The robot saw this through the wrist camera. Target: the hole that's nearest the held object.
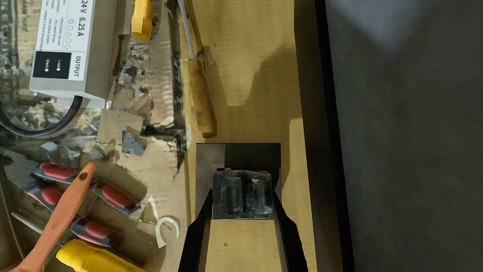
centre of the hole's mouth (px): (242, 188)
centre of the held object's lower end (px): (242, 191)
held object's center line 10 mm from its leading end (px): (241, 196)
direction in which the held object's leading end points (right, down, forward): [0.01, -0.04, 1.00]
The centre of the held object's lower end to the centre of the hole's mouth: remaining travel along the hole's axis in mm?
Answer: Can't tell exactly from this far: roughly 3 to 20 mm. A closer look would settle it.
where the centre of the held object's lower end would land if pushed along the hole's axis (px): (242, 187)
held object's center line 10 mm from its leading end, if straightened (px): (241, 195)
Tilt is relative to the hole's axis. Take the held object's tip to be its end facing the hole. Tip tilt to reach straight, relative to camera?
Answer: 6° away from the camera.
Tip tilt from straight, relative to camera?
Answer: 6° toward the camera.
